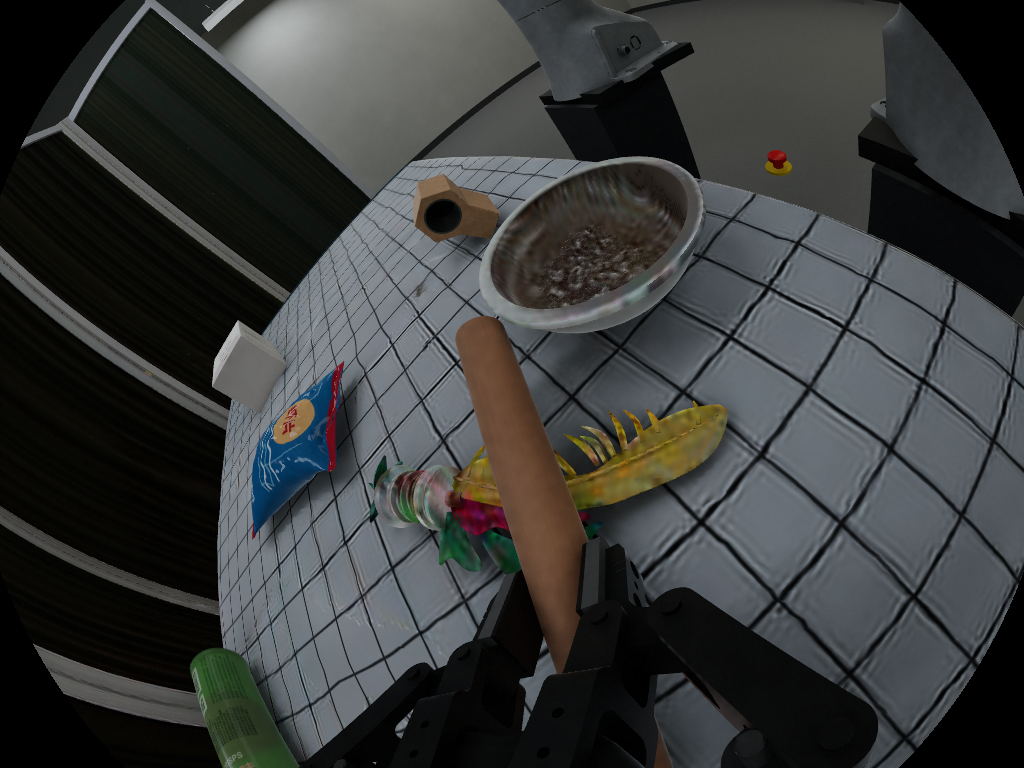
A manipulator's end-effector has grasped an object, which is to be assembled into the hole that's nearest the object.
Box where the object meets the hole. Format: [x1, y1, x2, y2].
[260, 170, 600, 510]
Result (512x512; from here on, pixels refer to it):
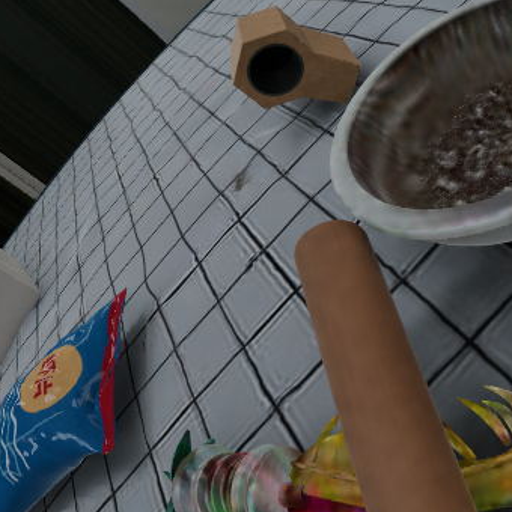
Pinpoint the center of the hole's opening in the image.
(275, 70)
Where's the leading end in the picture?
(331, 247)
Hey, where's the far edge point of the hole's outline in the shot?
(282, 92)
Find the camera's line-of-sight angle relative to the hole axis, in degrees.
21 degrees
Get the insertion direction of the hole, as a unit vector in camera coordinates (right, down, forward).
[-0.26, -0.70, 0.67]
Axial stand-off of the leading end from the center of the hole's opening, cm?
Unclear from this far: about 16.30 to 19.90 cm. A closer look would settle it.
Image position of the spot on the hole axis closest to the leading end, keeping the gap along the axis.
(332, 246)
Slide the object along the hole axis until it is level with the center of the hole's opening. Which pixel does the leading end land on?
(274, 70)
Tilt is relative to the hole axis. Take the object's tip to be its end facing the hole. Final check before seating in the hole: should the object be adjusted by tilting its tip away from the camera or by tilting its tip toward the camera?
It should be adjusted by tilting its tip 7° away from the camera.
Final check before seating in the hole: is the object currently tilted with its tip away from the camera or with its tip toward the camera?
It is tilted with its tip 7° toward the camera.
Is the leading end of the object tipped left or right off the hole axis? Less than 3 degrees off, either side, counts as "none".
none
